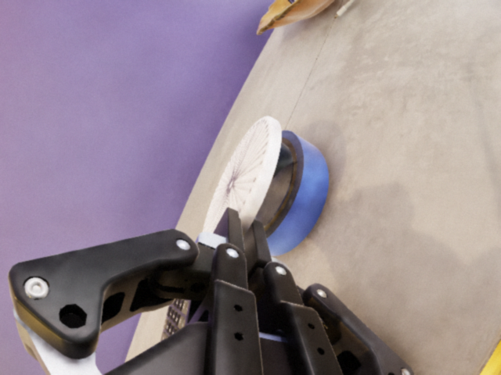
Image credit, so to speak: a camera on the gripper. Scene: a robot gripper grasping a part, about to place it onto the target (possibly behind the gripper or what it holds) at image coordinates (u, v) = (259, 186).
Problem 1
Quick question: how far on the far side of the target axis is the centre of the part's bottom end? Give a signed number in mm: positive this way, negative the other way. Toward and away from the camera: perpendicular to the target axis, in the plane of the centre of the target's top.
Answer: -14
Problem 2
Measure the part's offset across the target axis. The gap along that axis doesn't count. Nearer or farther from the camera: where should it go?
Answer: farther
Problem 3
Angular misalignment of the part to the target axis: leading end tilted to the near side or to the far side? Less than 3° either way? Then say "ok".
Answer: Near side
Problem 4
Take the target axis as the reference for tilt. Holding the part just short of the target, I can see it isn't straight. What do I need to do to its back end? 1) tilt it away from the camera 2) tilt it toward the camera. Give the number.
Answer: 2
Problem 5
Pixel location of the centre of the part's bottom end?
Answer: (241, 189)
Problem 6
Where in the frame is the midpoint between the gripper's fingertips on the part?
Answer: (236, 229)
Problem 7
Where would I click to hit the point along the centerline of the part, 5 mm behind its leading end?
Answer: (234, 186)
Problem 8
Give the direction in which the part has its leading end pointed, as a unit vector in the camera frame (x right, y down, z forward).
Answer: [0.88, 0.40, 0.28]
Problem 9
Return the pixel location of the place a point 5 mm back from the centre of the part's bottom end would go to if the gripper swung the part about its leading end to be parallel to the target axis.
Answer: (235, 186)
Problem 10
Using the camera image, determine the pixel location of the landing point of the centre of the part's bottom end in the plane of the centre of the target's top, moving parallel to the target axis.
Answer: (263, 199)
